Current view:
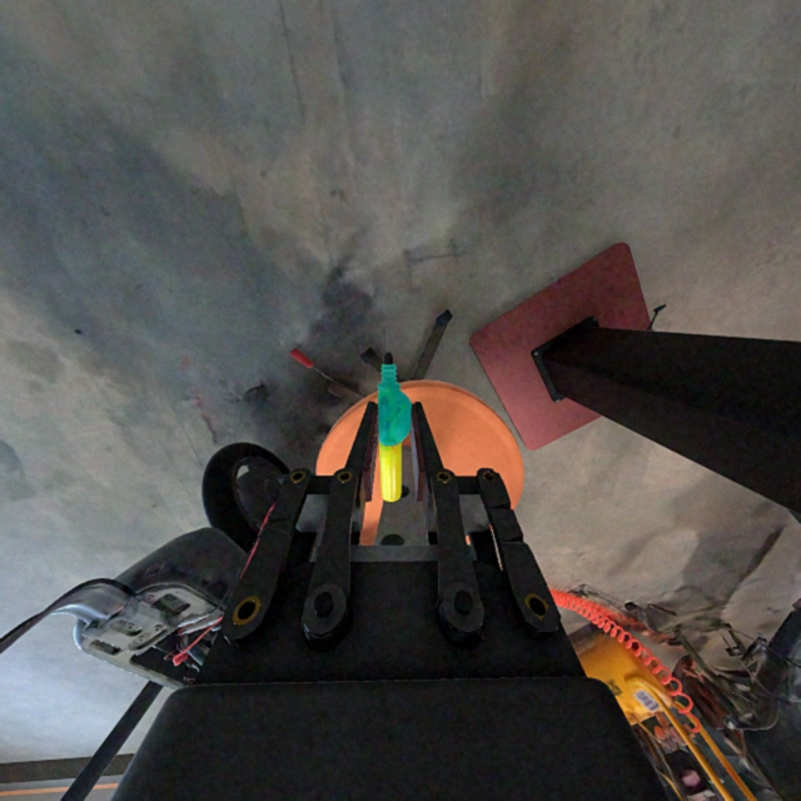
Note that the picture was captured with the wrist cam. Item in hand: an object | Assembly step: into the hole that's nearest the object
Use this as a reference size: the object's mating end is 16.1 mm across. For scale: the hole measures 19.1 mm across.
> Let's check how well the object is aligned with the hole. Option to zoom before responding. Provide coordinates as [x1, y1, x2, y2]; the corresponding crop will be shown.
[310, 440, 470, 600]
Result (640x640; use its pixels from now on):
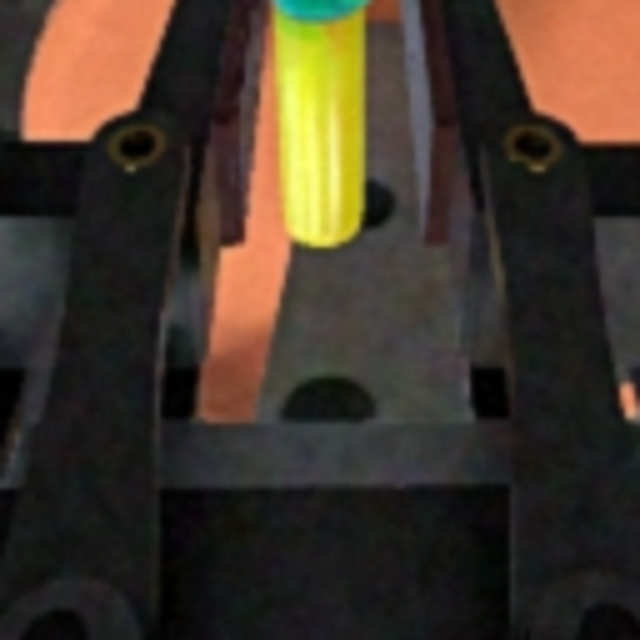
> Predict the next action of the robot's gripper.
Swing the object's rear end 4 degrees toward the viewer, pivoting on its leading end. Move the object 12.6 mm toward the viewer. Then guide it straight in.
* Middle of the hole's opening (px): (328, 417)
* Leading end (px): (323, 231)
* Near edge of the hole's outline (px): (330, 462)
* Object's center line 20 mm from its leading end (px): (322, 142)
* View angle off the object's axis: 53 degrees
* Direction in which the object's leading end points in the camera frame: [0.01, 0.96, 0.27]
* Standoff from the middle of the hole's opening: 34.6 mm
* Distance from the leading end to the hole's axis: 12.6 mm
